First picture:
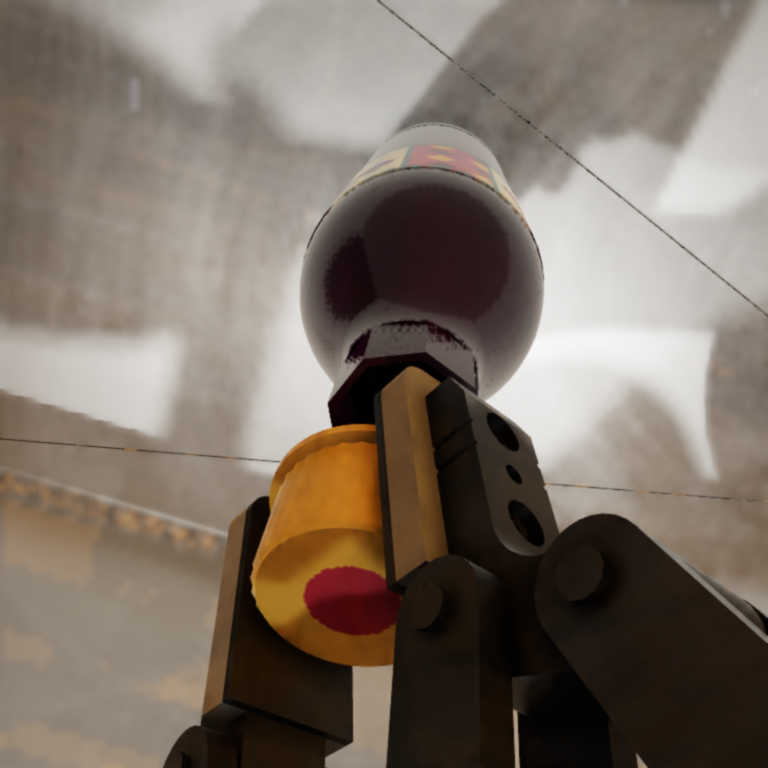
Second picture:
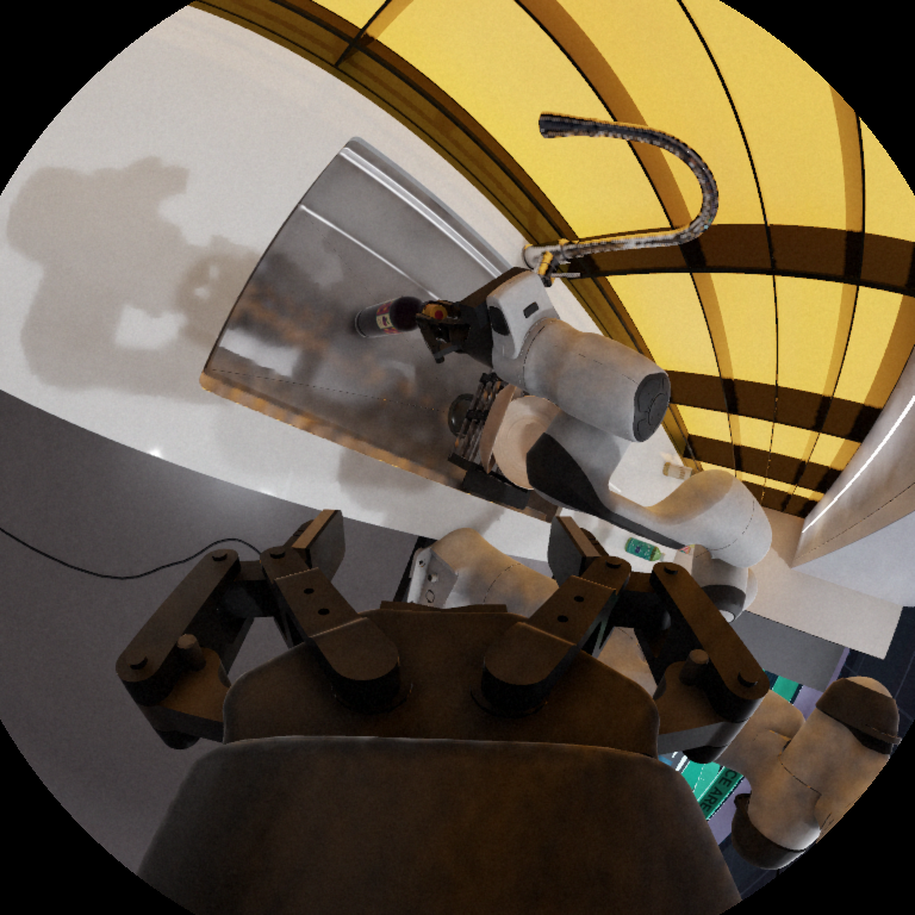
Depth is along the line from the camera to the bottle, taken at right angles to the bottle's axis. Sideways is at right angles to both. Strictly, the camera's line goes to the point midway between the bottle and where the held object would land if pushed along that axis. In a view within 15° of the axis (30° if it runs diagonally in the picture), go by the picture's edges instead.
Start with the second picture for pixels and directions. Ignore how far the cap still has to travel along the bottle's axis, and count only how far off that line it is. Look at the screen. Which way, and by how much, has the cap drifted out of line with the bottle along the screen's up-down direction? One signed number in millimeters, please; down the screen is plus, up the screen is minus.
+8.5 mm
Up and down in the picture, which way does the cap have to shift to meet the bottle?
Up
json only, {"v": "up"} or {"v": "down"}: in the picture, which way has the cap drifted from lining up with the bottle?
{"v": "down"}
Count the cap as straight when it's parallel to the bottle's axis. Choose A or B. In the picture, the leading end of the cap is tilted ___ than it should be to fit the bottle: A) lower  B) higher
B
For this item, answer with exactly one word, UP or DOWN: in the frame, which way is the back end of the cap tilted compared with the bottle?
DOWN
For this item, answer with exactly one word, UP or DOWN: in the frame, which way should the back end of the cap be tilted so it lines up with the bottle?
UP
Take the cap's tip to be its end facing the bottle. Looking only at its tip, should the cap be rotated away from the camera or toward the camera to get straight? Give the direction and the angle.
Toward the camera, 5.7°
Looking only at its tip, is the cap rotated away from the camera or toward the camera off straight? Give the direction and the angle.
Away from the camera, 5.7°
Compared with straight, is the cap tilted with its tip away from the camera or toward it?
It's tilted with its tip away from the camera.
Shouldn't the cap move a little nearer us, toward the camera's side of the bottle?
No
